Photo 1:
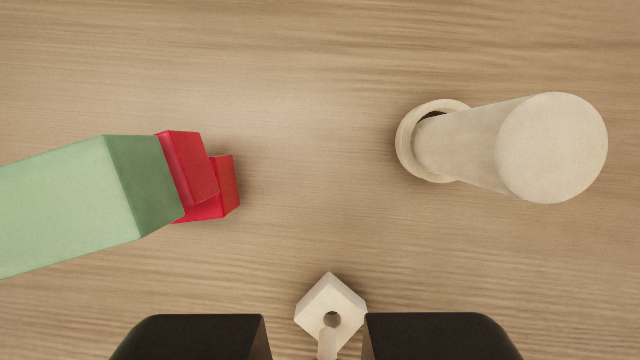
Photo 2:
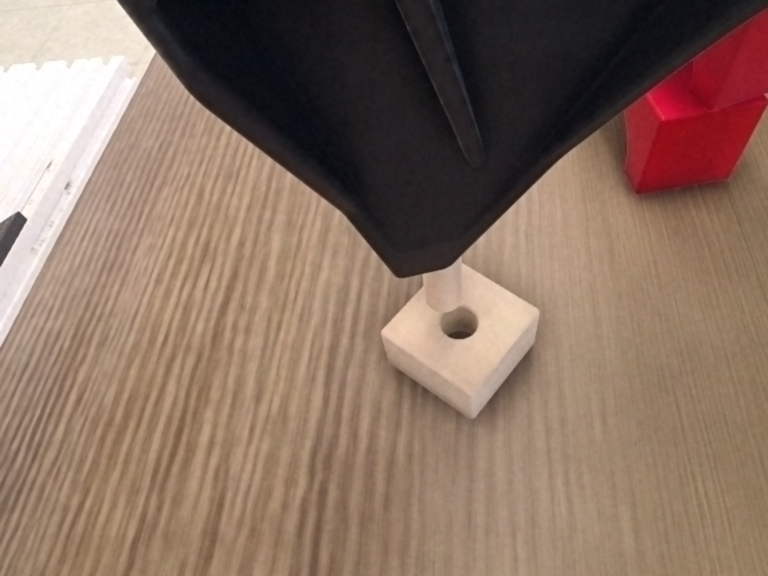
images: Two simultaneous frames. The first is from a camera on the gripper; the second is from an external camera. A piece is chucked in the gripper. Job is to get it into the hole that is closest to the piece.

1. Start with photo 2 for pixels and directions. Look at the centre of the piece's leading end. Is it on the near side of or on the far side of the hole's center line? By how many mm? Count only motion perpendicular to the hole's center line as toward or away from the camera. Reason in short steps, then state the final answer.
Photo 2: leading end at (443, 297), hole at (459, 321)
Photo 1: leading end at (327, 334), hole at (332, 320)
Let g be the gap along the axis, d the offset away from photo 2's camera, and s the offset to the right in photo 2
s ≈ -3.3 mm
In photo 2 it looks 6.0 mm out along the axis: 0.51 g + 0.86 d + 0.02 s = 6.0
In photo 1 it looks -2.7 mm across the axis (right is positive): -1.0 d + 0.03 s = -2.7
Solving: g = 7.5 mm, d = 2.6 mm
Final answer: Far side, 2.6 mm

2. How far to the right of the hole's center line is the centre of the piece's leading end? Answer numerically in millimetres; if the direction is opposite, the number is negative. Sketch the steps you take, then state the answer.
Leading end at (443, 297), hole at (459, 321)
Gap along the axis ≈ 7.5 mm
Pushed straight in, it lands at (445, 313)
Its miss has a component of 13.2 px left
Scale that way ≈ 3.97 px/mm
Offset = 13.2 / 3.97 = 3.3 mm
Final answer: -3.3

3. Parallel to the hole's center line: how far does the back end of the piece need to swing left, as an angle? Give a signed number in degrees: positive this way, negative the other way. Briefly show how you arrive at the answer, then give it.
Leading end at (443, 297)
10 mm back along its center line: (442, 273)
If it were straight, that would be at (441, 273)
The difference has a component of 0.3 px right
At about 4.39 px/mm, that's 0.3 / 4.39 = 0.1 mm
Its back end leans asin(0.1 / 10) = 1° that way, so its leading end points left
Final answer: 1
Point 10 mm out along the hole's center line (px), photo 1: (332, 331)
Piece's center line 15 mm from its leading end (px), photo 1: (327, 353)
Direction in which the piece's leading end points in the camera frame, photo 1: [0.03, -0.12, 0.99]
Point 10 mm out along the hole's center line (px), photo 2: (458, 300)
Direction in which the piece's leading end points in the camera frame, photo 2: [0.13, 0.56, 0.82]
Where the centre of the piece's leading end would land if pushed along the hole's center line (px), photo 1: (327, 325)

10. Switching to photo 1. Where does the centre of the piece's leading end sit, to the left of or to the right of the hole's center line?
Left
